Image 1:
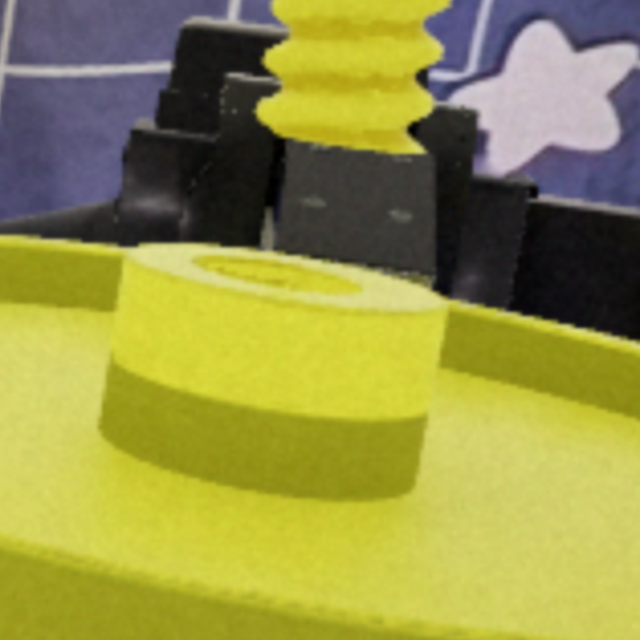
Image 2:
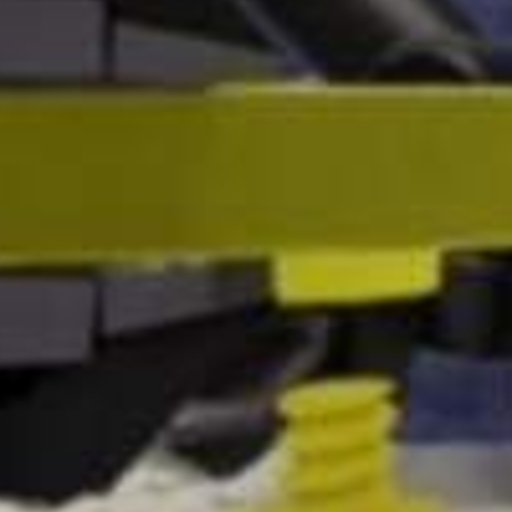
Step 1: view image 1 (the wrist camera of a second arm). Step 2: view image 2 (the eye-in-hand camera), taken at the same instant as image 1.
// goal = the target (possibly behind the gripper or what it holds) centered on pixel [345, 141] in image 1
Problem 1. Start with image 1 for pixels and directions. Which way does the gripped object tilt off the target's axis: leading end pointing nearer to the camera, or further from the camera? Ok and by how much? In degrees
nearer, 1°

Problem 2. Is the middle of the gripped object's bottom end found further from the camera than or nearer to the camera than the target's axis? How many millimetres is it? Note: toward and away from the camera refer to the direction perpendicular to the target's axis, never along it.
Unclear from this view: somewhere between 10.0 mm nearer and 0.0 mm. A closer look or another angle would help.
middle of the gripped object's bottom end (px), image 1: (284, 274)
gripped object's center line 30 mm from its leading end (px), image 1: (247, 495)
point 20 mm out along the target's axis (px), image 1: (321, 290)
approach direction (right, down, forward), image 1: [0.12, -0.98, -0.15]
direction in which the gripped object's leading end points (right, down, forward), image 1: [0.13, -0.98, -0.16]
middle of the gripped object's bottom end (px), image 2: (332, 292)
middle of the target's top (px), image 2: (340, 389)
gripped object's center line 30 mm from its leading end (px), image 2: (335, 144)
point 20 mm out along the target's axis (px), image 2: (343, 284)
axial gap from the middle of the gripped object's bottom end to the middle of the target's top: 17.8 mm
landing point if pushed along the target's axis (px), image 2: (329, 383)
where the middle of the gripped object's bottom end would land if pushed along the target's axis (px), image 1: (305, 139)
